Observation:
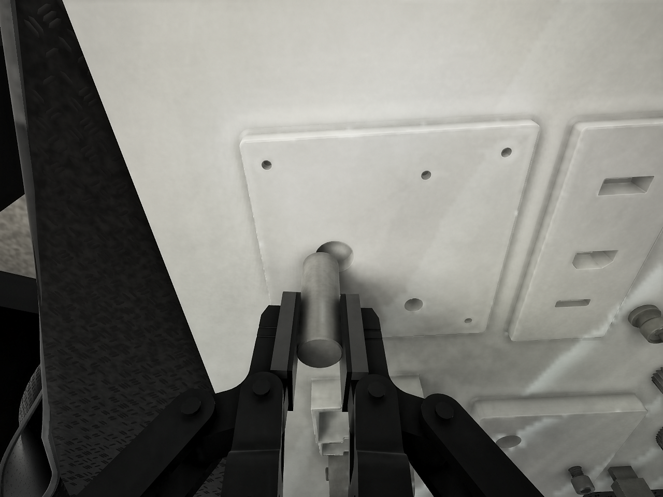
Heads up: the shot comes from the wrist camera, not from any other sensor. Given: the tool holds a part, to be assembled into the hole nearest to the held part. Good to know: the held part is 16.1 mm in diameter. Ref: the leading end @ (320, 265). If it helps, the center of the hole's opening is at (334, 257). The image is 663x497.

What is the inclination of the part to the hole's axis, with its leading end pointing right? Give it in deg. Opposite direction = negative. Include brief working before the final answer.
Leading end at (320, 265)
30 mm back along its center line: (320, 313)
If it were straight, that would be at (320, 313)
The difference has a component of 0.0 px left
At about 2.58 px/mm, that's 0.0 / 2.58 = 0.0 mm
Its tail end leans asin(0.0 / 30) = 0° that way
So: 0
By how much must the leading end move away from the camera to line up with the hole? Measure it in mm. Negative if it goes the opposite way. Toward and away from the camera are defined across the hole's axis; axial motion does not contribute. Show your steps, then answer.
Leading end at (320, 265), hole at (334, 257)
Gap along the axis ≈ 0.9 mm
Pushed straight in, it lands at (320, 264)
Its miss has a component of 7.1 px away from the camera
Scale that way ≈ 1.76 px/mm
Offset = 7.1 / 1.76 = 4.0 mm
So: -4.0
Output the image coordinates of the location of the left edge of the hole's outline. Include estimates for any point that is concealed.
(315, 257)
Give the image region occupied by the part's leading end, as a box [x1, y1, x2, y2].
[302, 251, 338, 279]
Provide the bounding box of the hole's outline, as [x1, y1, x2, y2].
[315, 241, 353, 272]
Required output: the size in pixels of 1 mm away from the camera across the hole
1.8
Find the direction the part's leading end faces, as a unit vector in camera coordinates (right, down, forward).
[-0.02, -0.58, 0.82]
